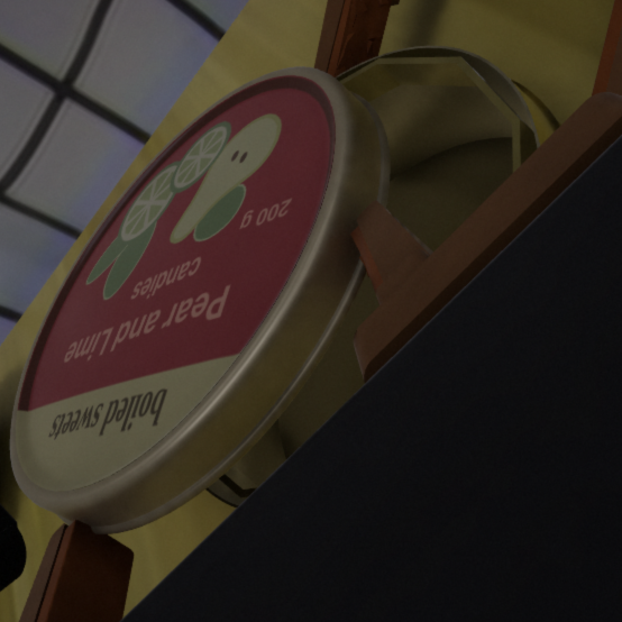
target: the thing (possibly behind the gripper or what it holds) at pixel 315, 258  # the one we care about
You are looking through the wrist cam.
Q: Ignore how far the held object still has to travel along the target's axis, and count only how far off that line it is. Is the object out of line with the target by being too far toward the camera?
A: No

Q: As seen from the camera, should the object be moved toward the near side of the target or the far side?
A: near

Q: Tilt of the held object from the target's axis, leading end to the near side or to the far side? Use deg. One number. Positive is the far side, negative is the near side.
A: -5

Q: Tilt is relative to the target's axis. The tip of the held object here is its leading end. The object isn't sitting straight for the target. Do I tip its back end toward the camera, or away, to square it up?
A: Toward

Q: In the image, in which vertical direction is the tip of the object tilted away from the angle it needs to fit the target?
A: Down
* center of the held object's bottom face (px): [198, 291]
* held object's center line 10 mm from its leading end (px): [159, 264]
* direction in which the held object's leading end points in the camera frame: [0.68, 0.51, 0.52]
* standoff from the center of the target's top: 9.5 mm
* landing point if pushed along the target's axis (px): [234, 309]
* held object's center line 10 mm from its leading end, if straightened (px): [158, 270]
